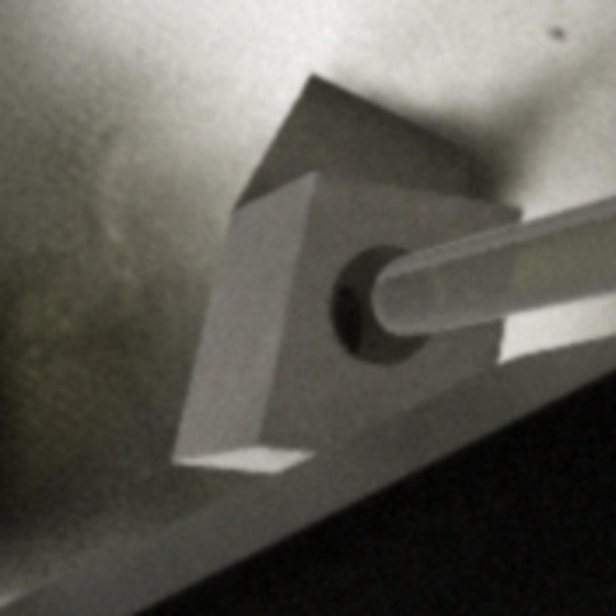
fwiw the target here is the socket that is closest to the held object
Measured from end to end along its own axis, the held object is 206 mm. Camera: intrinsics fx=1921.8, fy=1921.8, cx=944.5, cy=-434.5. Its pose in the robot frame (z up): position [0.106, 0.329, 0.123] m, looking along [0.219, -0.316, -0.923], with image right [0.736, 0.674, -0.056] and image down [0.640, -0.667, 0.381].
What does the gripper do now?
It's lined up and straight, so guide it straight in.
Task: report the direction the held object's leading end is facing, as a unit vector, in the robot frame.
[-0.01, -0.86, -0.51]
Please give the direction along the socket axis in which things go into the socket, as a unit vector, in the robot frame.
[0.00, -0.87, -0.50]
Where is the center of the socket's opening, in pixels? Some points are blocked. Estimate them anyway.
(385, 304)
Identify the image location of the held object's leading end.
(407, 296)
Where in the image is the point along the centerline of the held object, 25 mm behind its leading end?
(475, 279)
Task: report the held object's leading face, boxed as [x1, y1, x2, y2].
[370, 256, 442, 336]
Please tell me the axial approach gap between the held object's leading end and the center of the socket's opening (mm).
4.0 mm
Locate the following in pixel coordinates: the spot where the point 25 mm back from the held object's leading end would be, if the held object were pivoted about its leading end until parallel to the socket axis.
(475, 275)
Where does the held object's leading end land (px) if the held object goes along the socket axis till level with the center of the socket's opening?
(397, 299)
